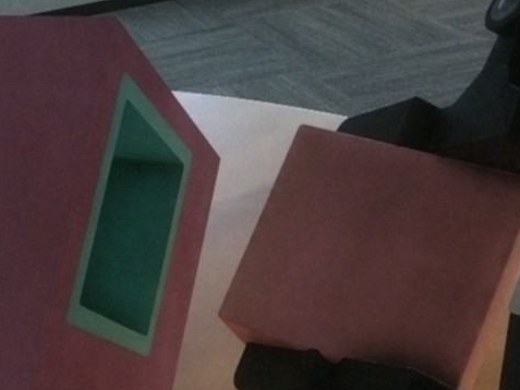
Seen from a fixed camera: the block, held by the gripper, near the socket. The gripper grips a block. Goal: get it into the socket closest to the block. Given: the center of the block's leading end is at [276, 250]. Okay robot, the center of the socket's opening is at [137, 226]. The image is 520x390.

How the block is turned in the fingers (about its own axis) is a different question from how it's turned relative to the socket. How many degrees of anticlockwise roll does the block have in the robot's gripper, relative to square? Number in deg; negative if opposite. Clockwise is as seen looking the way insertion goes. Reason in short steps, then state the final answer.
Across its leading end, its midline runs from [238, 340] to [314, 162]
Square in the fingers, that would run from [238, 339] to [314, 162]
So it's rolled about 0°
Final answer: 0
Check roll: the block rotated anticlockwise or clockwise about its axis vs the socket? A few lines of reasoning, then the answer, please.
Across its leading end, its midline runs from [238, 340] to [314, 162]
Matched to the socket, that would run from [239, 341] to [313, 159]
So it's rolled about 4° clockwise
Final answer: clockwise
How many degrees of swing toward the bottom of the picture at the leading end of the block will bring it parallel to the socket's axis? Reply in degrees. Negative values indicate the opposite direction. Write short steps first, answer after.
Leading end at [276, 250]
20 mm back along its center line: [414, 294]
If it were straight, that would be at [421, 270]
The difference has a component of 24.7 px toward the bottom of the picture
At about 7.12 px/mm, that's 24.7 / 7.12 = 3.5 mm
Its tail end leans asin(3.5 / 20) = 10° that way, so its leading end points toward the top of the picture
Final answer: 10
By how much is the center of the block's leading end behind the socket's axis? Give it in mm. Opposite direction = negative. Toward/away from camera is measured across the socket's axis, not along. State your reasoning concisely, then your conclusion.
Leading end at [276, 250], socket at [137, 226]
Gap along the axis ≈ 22.0 mm
Pushed straight in, it lands at [140, 230]
Its miss has a component of 3.7 px away from the viewer
Scale that way ≈ 2.18 px/mm
Offset = 3.7 / 2.18 = 1.7 mm
Final answer: 1.7
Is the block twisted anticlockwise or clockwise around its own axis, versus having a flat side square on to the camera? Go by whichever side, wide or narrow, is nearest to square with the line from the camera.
clockwise
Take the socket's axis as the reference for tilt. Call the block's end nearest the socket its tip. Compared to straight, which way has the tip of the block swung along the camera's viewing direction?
Away from the camera
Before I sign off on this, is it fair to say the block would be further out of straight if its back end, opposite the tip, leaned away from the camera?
No
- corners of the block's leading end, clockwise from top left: [299, 120], [326, 196], [257, 359], [214, 316]
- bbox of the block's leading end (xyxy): [214, 120, 326, 359]
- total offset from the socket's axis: 1.8 mm
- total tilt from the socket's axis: 11°
